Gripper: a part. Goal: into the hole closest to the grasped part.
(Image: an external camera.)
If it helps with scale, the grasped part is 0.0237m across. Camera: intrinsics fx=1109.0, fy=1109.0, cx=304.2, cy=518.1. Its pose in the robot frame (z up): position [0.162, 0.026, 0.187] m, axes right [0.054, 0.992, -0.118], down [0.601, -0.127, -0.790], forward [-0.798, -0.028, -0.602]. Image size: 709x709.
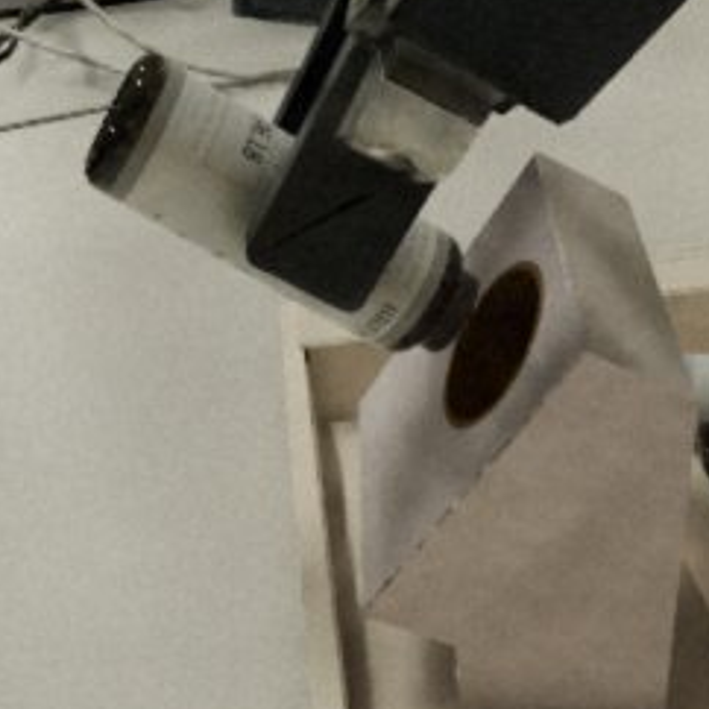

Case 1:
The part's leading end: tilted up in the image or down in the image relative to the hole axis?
down

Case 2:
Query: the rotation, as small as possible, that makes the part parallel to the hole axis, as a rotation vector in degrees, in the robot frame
[6, 0, 0]

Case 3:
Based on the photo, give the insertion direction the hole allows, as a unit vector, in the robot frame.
[0.00, 0.84, -0.55]

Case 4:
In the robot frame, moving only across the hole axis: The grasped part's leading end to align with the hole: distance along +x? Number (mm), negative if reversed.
7

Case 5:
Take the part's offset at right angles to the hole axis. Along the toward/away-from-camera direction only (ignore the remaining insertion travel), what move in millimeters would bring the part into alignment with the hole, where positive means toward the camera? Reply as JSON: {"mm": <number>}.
{"mm": 6}
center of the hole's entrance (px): [490, 345]
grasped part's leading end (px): [451, 313]
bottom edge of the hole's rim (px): [456, 419]
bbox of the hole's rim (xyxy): [447, 269, 538, 421]
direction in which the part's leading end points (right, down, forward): [0.84, 0.40, 0.36]
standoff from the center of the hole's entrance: 7 mm
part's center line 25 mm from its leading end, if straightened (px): [330, 259]
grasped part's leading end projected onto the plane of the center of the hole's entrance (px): [483, 328]
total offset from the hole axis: 7 mm
